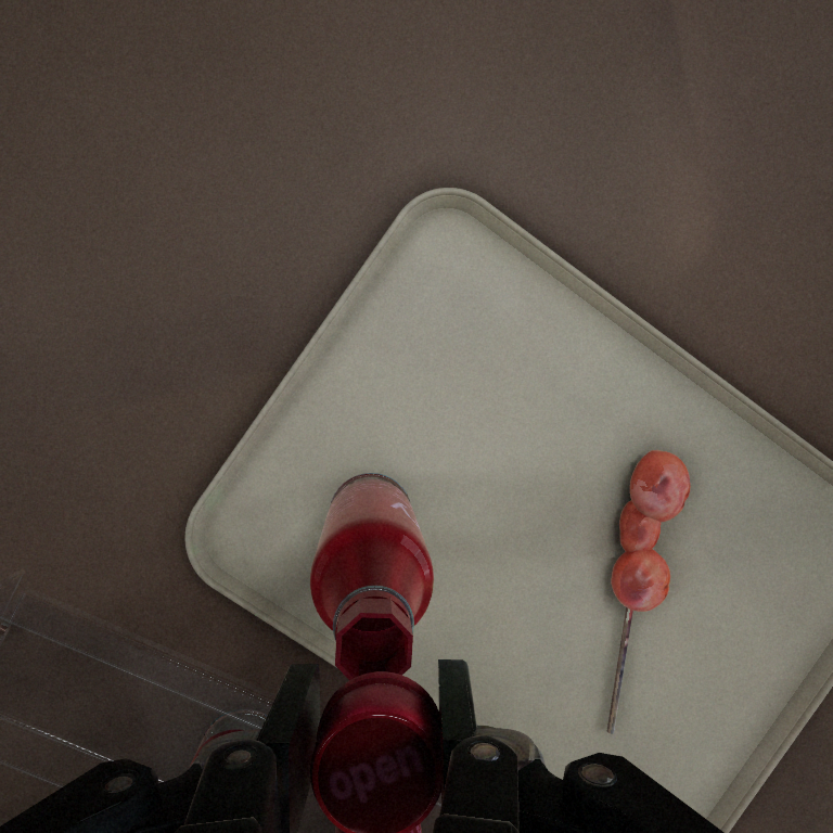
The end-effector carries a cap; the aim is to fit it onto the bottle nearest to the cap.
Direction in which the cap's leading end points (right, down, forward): [-0.01, 0.01, 1.00]
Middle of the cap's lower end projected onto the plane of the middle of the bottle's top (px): [378, 662]
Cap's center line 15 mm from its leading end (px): [377, 769]
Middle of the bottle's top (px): [374, 650]
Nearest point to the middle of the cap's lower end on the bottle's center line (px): [375, 719]
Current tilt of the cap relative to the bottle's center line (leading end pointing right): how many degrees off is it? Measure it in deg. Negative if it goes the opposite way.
+4
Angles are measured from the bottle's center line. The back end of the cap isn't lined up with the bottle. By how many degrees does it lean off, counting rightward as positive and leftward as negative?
-4°
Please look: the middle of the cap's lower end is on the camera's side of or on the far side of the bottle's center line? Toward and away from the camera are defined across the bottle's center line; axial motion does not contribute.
Far side
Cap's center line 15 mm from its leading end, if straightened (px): [382, 774]
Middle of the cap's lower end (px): [381, 734]
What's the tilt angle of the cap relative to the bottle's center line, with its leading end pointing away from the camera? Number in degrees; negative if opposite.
+4
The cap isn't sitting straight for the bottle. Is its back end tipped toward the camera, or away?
Toward
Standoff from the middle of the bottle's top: 37.0 mm
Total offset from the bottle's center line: 3.9 mm
